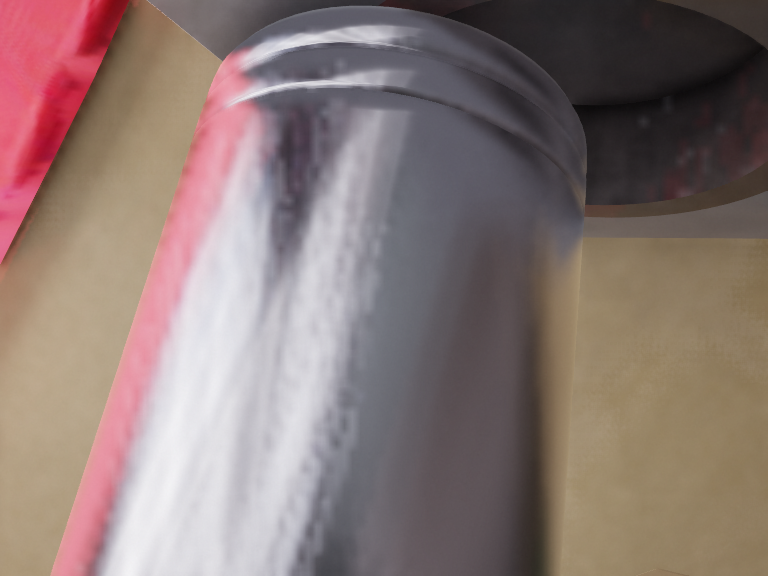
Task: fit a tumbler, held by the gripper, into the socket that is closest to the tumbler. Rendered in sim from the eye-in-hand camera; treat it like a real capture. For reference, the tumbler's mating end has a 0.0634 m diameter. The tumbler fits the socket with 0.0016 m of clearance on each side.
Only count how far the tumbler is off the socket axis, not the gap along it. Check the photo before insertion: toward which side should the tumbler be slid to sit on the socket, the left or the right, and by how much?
The right, 28.4 mm

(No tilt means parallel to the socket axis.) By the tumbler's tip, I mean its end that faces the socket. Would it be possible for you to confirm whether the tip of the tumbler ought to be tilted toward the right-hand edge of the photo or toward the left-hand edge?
It ought to be tilted toward the right-hand edge.

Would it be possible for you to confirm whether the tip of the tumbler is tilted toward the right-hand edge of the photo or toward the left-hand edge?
It is tilted toward the left-hand edge.

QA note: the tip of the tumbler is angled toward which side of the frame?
Left

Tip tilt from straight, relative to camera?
8° away from the camera.

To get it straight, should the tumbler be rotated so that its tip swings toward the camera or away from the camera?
Toward the camera
